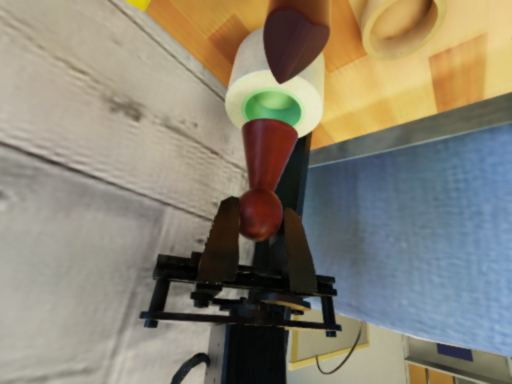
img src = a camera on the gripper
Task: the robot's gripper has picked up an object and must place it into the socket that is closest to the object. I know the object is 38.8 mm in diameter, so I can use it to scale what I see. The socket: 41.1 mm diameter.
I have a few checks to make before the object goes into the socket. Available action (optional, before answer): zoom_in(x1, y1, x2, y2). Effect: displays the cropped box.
zoom_in(130, 20, 390, 280)
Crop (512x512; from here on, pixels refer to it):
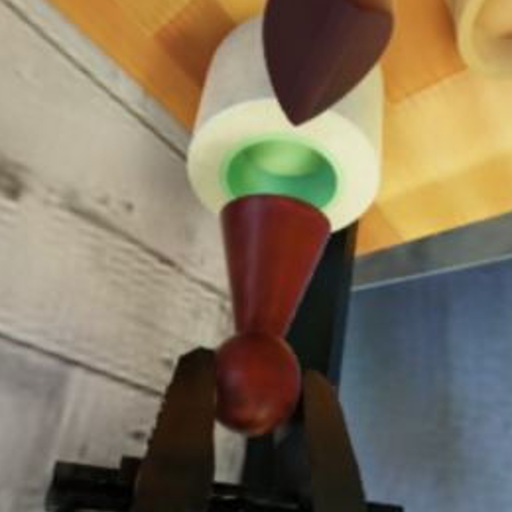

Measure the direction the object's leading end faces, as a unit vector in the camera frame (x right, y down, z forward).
[0.14, -0.97, 0.22]

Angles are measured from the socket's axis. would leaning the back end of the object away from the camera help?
no

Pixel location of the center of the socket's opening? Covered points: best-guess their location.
(281, 183)

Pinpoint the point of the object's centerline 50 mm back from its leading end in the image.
(254, 365)

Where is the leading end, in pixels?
(275, 223)

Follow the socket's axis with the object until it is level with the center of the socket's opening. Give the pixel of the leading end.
(281, 175)

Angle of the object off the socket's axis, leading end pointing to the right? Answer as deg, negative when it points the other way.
0

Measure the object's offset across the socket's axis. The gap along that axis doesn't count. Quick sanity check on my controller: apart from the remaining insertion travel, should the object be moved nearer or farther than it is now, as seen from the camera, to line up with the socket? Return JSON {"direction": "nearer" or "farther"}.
{"direction": "farther"}

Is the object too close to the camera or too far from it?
Too close

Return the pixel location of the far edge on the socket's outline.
(276, 218)

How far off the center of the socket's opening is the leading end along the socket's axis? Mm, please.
21 mm
